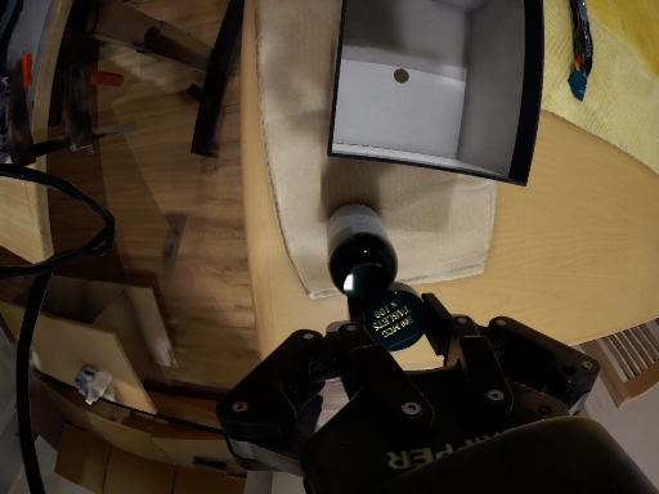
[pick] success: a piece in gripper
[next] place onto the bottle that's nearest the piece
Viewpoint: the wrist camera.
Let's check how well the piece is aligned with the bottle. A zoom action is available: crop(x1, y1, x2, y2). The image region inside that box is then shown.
crop(310, 250, 440, 380)
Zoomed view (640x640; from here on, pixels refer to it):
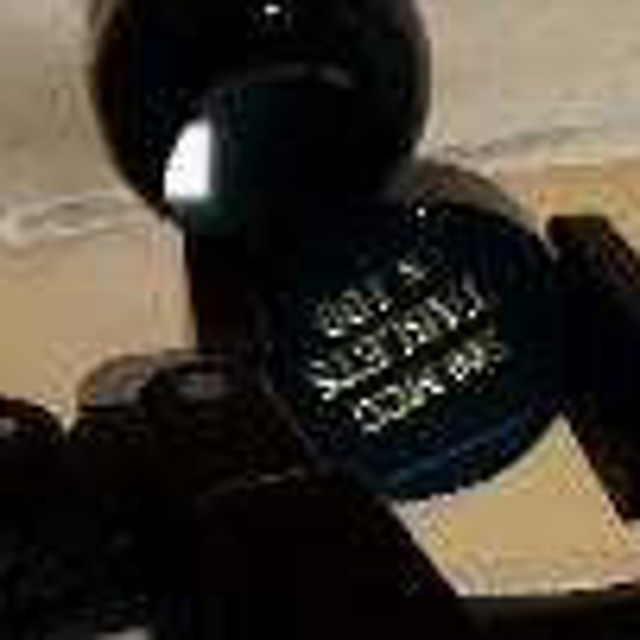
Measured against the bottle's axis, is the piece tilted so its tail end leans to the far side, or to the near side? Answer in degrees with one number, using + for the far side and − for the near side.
-12
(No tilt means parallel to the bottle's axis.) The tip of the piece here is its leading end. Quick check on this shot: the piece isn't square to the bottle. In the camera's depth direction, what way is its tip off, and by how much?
Away from the camera, 12°
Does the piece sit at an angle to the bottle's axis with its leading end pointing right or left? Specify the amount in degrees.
0°
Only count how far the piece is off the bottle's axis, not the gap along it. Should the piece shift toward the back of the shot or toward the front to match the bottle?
Toward the front
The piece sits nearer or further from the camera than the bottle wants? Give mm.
Further, 11.9 mm.
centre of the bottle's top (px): [286, 182]
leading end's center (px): [398, 310]
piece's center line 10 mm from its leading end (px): [411, 348]
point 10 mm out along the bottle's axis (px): [296, 225]
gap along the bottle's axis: 16.6 mm
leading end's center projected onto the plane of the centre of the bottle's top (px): [374, 234]
